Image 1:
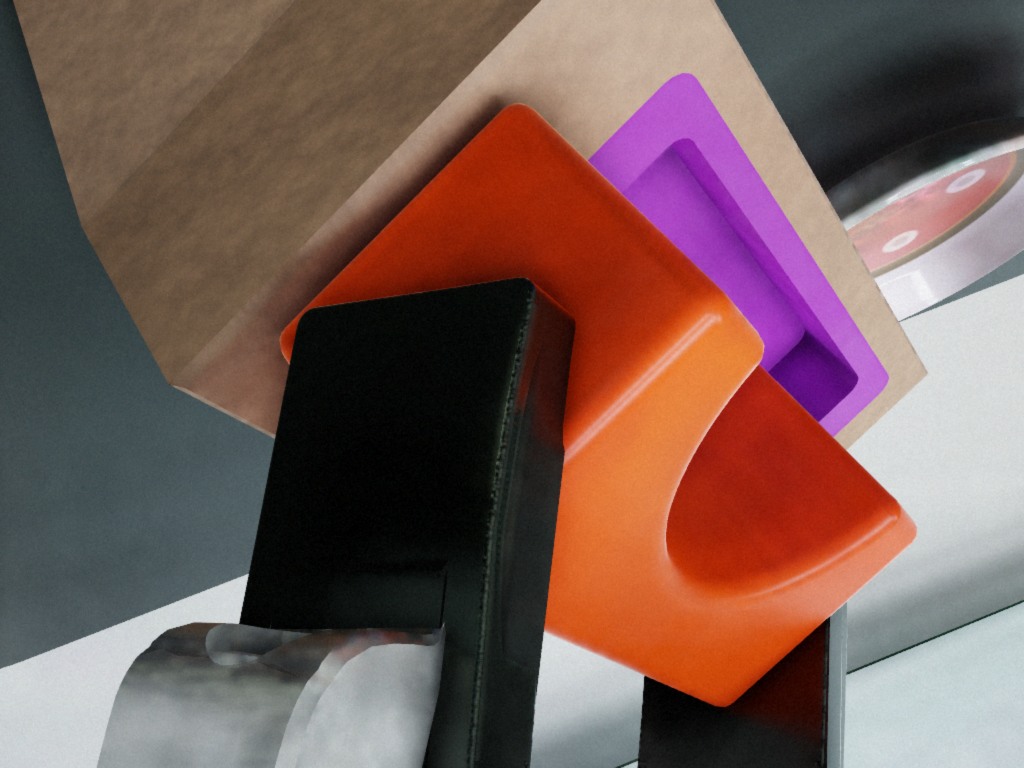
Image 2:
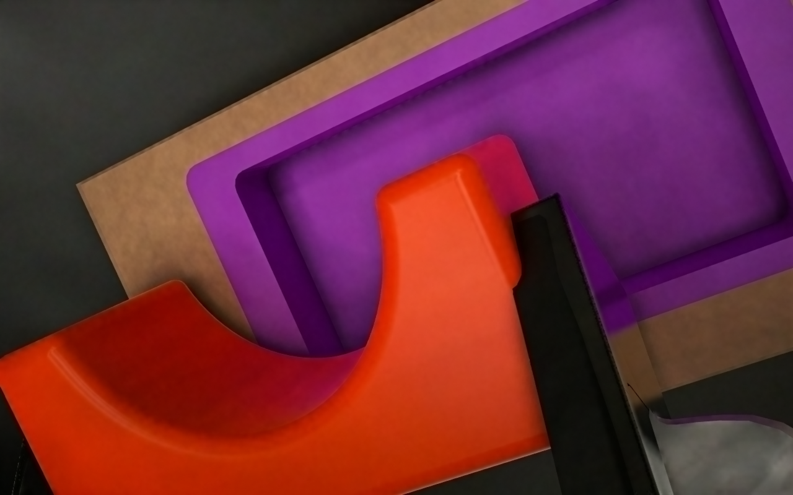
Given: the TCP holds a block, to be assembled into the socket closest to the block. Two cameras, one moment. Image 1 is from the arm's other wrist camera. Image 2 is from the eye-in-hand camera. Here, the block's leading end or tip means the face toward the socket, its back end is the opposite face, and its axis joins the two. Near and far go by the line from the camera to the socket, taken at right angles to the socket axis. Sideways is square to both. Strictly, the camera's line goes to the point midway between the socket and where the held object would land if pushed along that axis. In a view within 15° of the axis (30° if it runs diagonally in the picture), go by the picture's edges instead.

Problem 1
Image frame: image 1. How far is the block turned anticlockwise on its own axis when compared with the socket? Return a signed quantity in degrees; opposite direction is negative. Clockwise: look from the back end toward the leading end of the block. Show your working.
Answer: Across its leading end, its midline runs from [453, 451] to [658, 253]
Matched to the socket, that would run from [453, 450] to [658, 254]
So it's rolled about 0°
So: 0

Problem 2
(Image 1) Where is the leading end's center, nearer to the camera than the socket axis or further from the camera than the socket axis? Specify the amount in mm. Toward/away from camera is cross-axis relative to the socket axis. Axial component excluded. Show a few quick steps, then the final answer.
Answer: Leading end at [554, 353], socket at [682, 381]
Gap along the axis ≈ 2.0 mm
Pushed straight in, it lands at [544, 342]
Its miss has a component of 122.2 px nearer to the camera
Scale that way ≈ 5.03 px/mm
Offset = 122.2 / 5.03 = 24.3 mm
So: nearer, 24.3 mm

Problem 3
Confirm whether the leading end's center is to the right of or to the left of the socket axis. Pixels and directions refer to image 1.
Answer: left

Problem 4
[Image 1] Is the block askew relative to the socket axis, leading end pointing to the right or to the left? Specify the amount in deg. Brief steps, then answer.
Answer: Leading end at [554, 353]
20 mm back along its center line: [666, 484]
If it were straight, that would be at [668, 483]
The difference has a component of 3.1 px to the left
At about 10.72 px/mm, that's 3.1 / 10.72 = 0.3 mm
Its back end leans asin(0.3 / 20) = 1° that way, so its leading end points to the right
So: right, 1 degree
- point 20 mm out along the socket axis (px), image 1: [791, 493]
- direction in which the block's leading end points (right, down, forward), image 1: [-0.50, -0.63, 0.60]
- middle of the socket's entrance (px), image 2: [495, 200]
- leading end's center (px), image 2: [348, 320]
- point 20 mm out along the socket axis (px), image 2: [467, 225]
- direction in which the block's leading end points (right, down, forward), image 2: [0.26, -0.20, 0.95]
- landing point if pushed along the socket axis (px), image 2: [352, 316]
